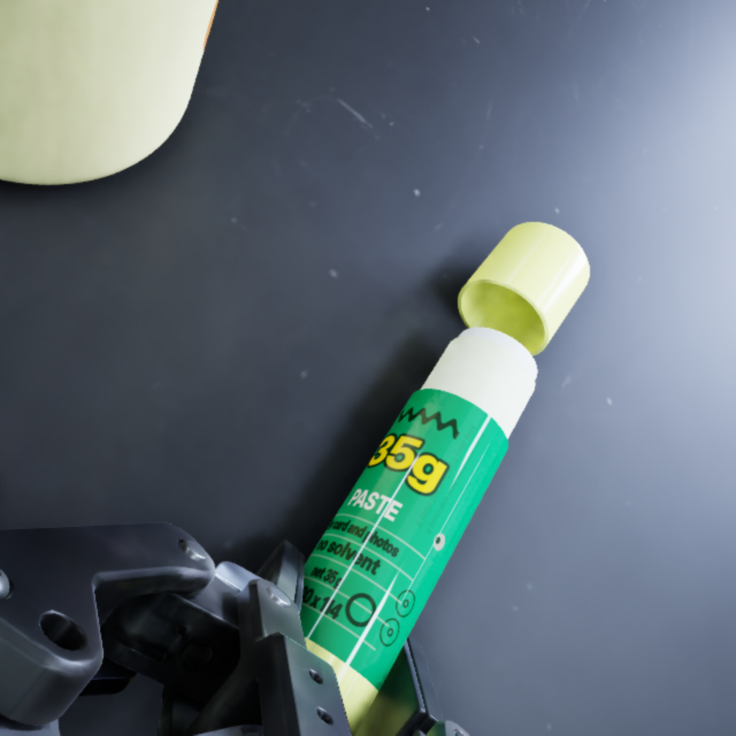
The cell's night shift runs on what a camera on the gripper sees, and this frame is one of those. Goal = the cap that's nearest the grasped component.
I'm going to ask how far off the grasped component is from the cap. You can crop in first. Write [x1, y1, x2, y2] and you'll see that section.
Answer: [260, 180, 700, 620]
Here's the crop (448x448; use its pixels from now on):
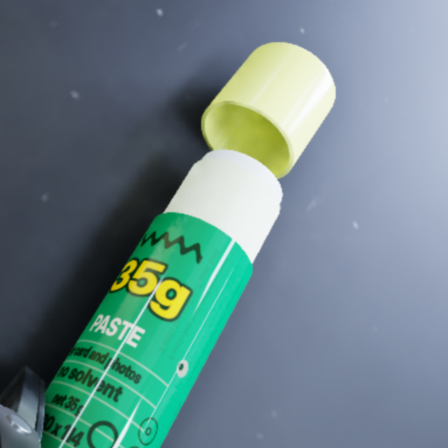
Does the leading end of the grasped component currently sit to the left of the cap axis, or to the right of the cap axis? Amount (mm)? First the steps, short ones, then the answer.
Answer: Leading end at [241, 178], cap at [245, 142]
Gap along the axis ≈ 12.8 mm
Pushed straight in, it lands at [262, 149]
Its miss has a component of 18.0 px to the right
Scale that way ≈ 3.47 px/mm
Offset = 18.0 / 3.47 = 5.2 mm
Answer: 5.2 mm right
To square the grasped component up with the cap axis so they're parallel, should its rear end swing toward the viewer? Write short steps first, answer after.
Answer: Leading end at [241, 178]
50 mm back along its center line: [156, 325]
If it were straight, that would be at [146, 312]
The difference has a component of 4.5 px away from the viewer
At about 1.58 px/mm, that's 4.5 / 1.58 = 2.8 mm
Its rear end leans asin(2.8 / 50) = 3° that way, so its leading end points toward the viewer
Answer: yes
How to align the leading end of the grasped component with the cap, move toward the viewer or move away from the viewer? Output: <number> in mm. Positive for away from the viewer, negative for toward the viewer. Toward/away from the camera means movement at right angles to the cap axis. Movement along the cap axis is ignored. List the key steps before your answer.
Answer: Leading end at [241, 178], cap at [245, 142]
Gap along the axis ≈ 12.8 mm
Pushed straight in, it lands at [262, 149]
Its miss has a component of 3.7 px toward the viewer
Scale that way ≈ 2.16 px/mm
Offset = 3.7 / 2.16 = 1.7 mm
Answer: 1.7
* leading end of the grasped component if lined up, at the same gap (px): [224, 171]
